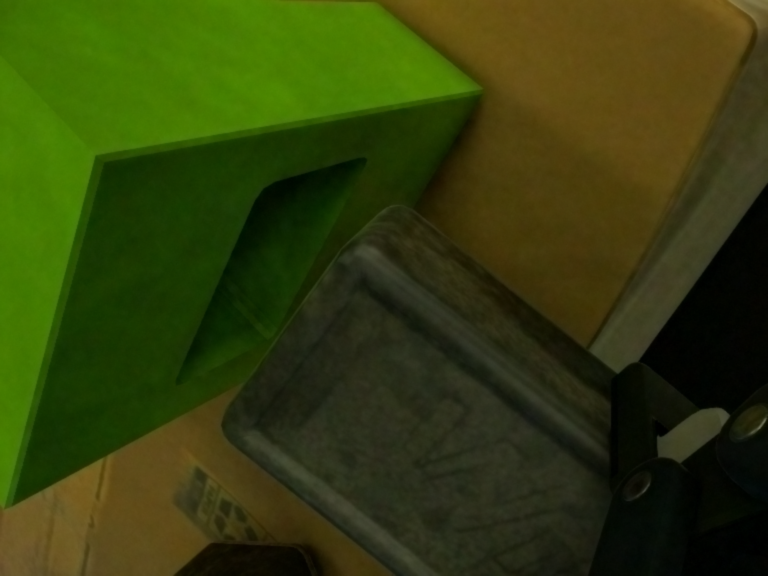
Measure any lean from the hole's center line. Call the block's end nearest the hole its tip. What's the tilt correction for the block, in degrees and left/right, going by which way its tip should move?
7° right
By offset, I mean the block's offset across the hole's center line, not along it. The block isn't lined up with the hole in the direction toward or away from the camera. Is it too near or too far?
Too near
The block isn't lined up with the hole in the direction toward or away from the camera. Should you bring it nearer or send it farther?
Farther
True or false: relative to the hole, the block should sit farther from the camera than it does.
True
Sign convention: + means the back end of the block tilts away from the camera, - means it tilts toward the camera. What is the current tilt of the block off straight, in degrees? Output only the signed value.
+16
